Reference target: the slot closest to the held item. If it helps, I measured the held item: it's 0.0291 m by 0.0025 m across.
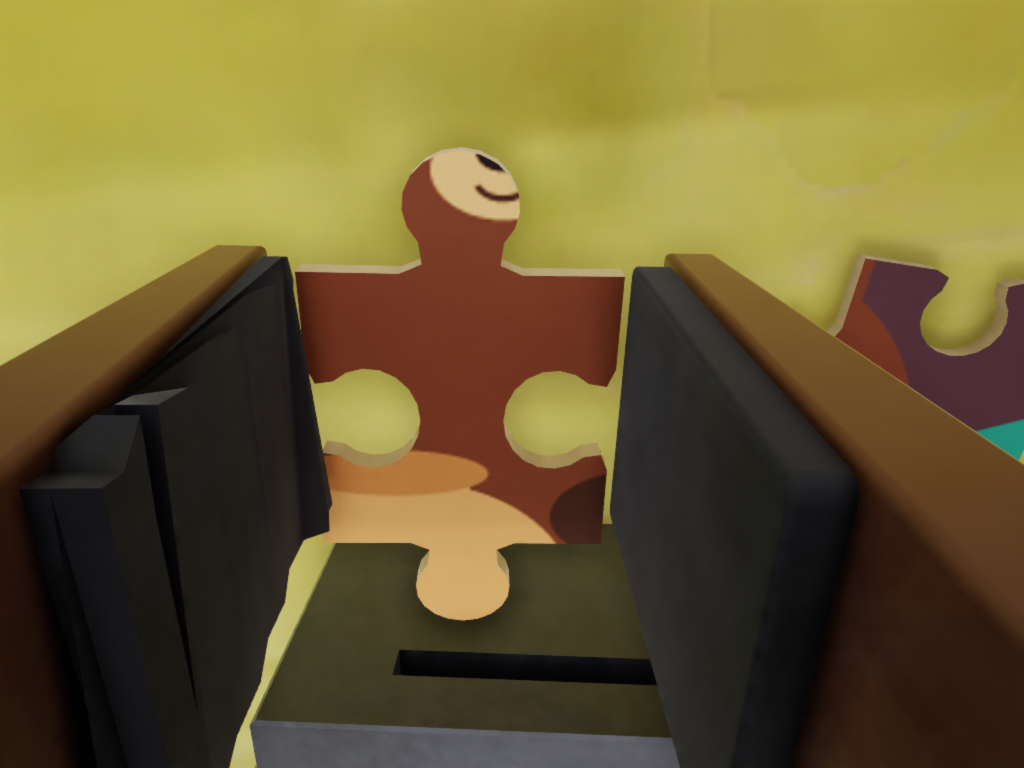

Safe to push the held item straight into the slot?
No. Tilt the held item's rear end 2° away from the camera, pivoting on its leading end. Twist it 4° clockwise, as seen from its rear end. Shift the held item 7.4 mm right and 1.9 mm towards the camera. Then guide it straight in.
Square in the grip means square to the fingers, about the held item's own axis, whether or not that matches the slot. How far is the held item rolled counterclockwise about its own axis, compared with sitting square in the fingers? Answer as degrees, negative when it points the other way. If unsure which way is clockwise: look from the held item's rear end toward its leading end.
-1
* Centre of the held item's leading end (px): [463, 612]
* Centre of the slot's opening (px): [529, 667]
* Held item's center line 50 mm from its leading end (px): [461, 149]
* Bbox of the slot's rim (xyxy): [392, 649, 667, 685]
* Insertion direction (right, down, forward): [-0.01, 0.92, 0.39]
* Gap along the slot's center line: 6.2 mm
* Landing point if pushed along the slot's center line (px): [464, 655]
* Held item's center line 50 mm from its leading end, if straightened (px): [452, 146]
